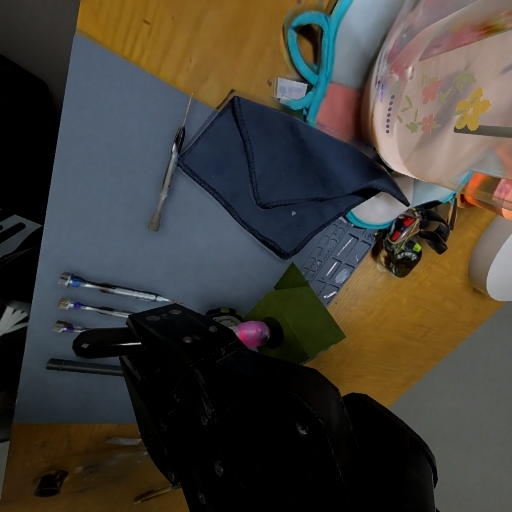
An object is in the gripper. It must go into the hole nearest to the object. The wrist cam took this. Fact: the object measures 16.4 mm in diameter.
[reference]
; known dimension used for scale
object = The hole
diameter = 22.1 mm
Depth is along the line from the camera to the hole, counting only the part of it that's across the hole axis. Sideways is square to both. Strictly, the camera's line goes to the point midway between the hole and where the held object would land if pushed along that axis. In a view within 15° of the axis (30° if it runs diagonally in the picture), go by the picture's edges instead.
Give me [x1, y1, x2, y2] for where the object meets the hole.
[230, 300, 330, 400]
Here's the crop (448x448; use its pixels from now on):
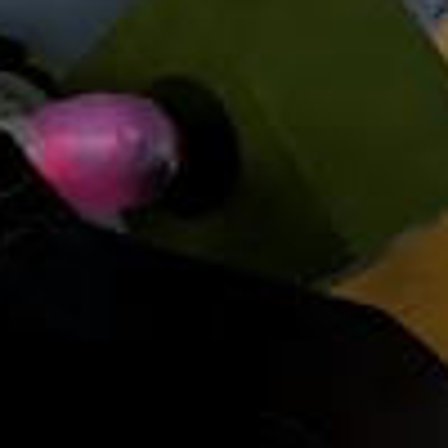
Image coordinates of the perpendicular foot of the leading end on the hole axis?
[169, 151]
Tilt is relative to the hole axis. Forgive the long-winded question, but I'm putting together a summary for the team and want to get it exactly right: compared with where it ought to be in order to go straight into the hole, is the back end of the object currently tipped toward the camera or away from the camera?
Away
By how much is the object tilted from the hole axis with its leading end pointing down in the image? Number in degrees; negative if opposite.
+10
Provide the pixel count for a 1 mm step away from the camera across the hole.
4.8
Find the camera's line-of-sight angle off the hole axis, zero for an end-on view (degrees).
42
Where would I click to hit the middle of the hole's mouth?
[182, 146]
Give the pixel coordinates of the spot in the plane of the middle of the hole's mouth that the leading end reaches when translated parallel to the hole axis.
[179, 143]
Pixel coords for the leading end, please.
[165, 147]
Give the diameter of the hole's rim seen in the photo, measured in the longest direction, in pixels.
151
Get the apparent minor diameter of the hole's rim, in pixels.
106
